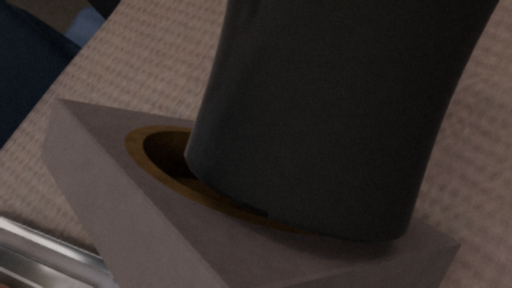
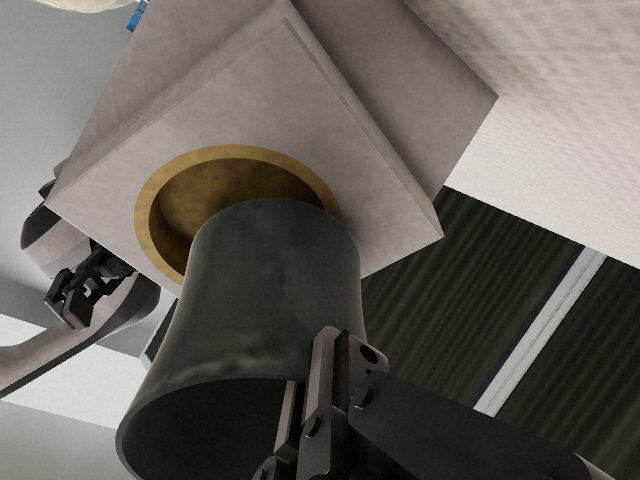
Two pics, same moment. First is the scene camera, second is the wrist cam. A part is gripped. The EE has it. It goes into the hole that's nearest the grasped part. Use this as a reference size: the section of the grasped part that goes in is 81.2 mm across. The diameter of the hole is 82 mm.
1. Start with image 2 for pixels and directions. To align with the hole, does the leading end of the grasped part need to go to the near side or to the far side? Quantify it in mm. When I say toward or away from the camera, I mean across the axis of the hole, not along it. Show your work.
Image 2: leading end at (275, 264), hole at (240, 233)
Image 1: leading end at (292, 188), hole at (245, 170)
Let g be the gap along the axis, d the offset away from image 2's camera, and s the offset to the right in image 2
s ≈ 17.1 mm
In image 2 it looks 13.7 mm out along the axis: 0.66 g + 0.75 d - 0.04 s = 13.7
In image 1 it looks -0.2 mm out along the axis: 0.96 g - 0.28 d + 0.02 s = -0.2
Solving: g = 4.0 mm, d = 15.7 mm
Answer: Near side, 15.7 mm
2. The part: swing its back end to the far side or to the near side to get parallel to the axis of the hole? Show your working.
If it were straight, the part would be seen about 45° from end-on
It's seen about 42° from end-on
Its back end leans 45 - 42 = 3° to the near side, so its leading end points to the far side
Answer: Far side
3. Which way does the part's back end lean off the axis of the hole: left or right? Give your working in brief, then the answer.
Leading end at (275, 264)
50 mm back along its center line: (270, 348)
If it were straight, that would be at (275, 351)
The difference has a component of 5.1 px left
At about 2.47 px/mm, that's 5.1 / 2.47 = 2.1 mm
Its back end leans asin(2.1 / 50) = 2° that way, so its leading end points right
Answer: Left
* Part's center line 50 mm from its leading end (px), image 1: (338, 53)
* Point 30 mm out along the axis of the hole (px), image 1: (271, 99)
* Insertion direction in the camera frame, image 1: [-0.34, 0.92, 0.22]
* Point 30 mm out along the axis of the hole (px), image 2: (236, 280)
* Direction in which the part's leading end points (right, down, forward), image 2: [-0.03, -0.64, 0.77]
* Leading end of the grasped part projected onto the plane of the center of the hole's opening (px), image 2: (275, 258)
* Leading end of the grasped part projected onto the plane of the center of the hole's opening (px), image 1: (288, 198)
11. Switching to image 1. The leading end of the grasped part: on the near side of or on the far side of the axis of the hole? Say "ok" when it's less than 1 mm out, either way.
Near side
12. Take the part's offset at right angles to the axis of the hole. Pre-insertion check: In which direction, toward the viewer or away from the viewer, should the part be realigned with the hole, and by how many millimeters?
Away from the viewer, 13.1 mm
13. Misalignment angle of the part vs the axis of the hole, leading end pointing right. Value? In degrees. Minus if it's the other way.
3
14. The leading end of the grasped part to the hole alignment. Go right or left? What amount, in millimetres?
Left, 19.1 mm
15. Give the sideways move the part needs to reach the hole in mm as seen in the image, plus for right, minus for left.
-19.1 mm
